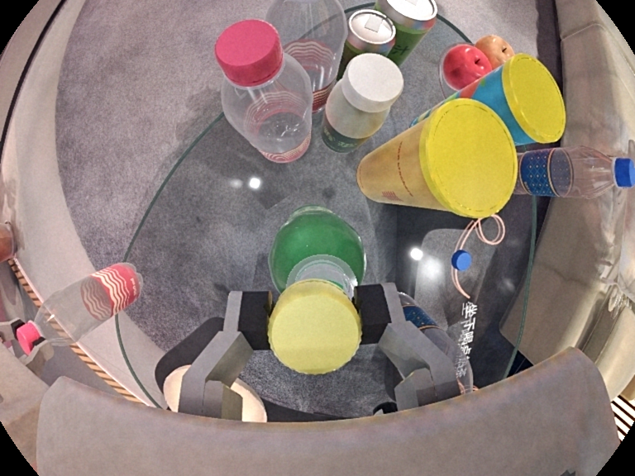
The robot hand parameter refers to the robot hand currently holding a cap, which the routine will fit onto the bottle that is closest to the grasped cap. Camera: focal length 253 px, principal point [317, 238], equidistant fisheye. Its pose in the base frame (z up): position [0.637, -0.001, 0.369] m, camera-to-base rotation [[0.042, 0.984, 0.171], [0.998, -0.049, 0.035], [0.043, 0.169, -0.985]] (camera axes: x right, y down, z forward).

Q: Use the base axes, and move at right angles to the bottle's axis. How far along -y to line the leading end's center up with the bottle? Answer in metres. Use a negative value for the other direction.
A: -0.0045

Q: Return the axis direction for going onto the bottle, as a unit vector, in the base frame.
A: [0.00, 0.00, -1.00]

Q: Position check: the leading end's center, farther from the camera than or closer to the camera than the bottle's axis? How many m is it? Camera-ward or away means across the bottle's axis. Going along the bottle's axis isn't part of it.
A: Farther, 0.0027 m

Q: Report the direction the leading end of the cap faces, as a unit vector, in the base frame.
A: [0.17, 0.00, -0.98]

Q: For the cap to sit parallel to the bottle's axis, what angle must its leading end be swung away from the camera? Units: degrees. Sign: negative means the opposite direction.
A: -10

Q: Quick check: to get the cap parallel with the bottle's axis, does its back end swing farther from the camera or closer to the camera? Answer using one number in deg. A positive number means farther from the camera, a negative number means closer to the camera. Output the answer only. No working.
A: 10

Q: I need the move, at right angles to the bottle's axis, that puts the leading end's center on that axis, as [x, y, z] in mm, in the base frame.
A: [-3.0, 4.5, 0.0]

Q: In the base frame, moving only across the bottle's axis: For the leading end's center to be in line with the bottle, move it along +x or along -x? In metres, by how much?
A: -x, 0.0030 m

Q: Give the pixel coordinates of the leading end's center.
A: [313, 318]

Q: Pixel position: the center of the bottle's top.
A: [324, 305]

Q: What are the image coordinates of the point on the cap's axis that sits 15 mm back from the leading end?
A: [314, 332]

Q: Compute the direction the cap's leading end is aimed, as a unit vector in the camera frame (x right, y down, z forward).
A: [-0.03, 0.00, 1.00]

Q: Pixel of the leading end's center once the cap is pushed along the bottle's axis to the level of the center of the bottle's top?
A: [313, 312]
